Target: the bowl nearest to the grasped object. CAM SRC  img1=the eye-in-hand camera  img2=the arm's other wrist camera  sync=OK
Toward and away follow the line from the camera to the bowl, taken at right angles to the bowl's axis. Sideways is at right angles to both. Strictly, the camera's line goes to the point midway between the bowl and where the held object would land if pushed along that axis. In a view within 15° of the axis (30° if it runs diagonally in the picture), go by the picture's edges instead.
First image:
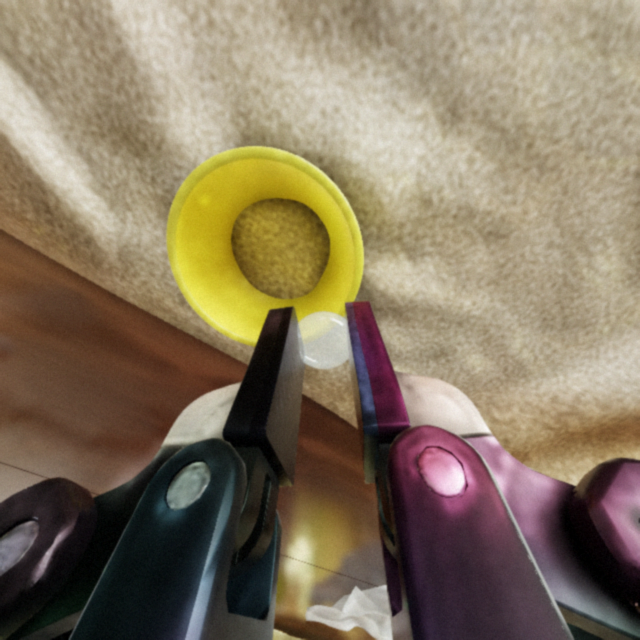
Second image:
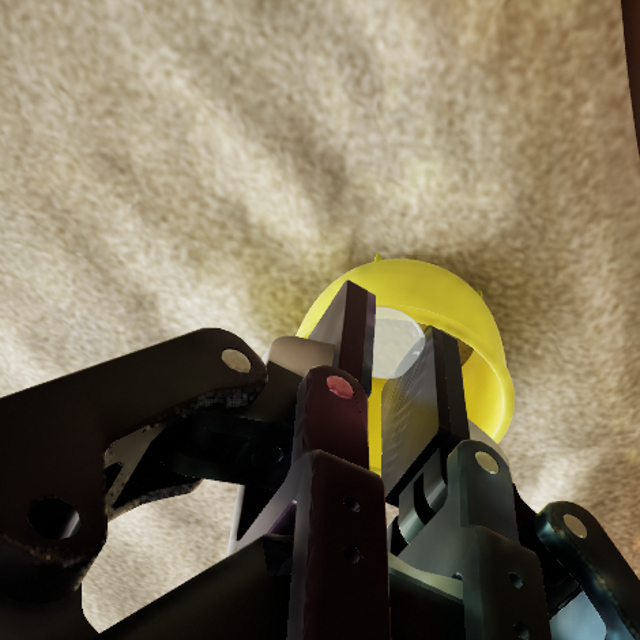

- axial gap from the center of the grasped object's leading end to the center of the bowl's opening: 5.2 mm
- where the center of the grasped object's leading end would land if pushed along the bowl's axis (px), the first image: (323, 328)
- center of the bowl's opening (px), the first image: (264, 266)
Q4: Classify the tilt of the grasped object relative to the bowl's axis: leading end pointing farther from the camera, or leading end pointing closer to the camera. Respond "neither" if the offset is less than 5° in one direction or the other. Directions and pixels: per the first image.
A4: neither
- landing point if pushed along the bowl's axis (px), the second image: (386, 319)
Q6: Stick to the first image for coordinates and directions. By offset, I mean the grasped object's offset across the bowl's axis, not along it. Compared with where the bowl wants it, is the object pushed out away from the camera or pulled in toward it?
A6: Pushed out
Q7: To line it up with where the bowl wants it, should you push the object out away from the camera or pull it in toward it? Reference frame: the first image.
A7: Pull in
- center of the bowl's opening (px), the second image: (393, 403)
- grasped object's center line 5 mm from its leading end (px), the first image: (323, 344)
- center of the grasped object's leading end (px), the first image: (323, 335)
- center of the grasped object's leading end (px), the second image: (384, 334)
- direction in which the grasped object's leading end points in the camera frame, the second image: [0.12, -0.67, 0.73]
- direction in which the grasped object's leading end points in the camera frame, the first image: [0.02, -0.43, 0.90]
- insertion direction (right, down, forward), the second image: [0.12, -0.68, 0.72]
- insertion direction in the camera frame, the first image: [0.03, -0.42, 0.91]
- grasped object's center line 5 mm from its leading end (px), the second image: (381, 349)
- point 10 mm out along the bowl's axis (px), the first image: (255, 274)
